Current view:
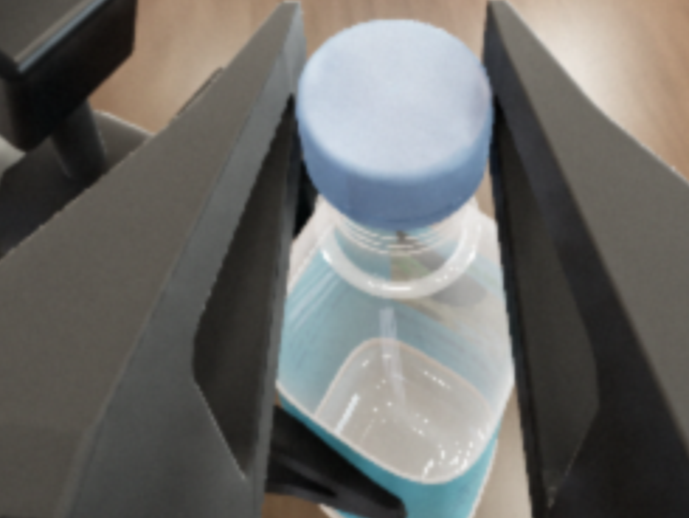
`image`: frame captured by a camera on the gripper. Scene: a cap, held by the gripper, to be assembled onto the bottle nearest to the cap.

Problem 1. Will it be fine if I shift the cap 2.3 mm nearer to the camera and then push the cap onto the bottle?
Not yet. That move goes the wrong way. Swing the cap's upper end 5° further from the camera, pivoting on its bottom. Move the cap 2.3 mm further from the camera. Then guide it straight on.
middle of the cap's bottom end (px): [394, 144]
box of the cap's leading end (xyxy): [303, 69, 487, 232]
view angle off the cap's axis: 30°
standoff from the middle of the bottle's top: 10.4 mm
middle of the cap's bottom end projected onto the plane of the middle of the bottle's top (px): [394, 179]
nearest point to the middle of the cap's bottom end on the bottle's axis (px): [394, 132]
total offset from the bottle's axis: 2.3 mm
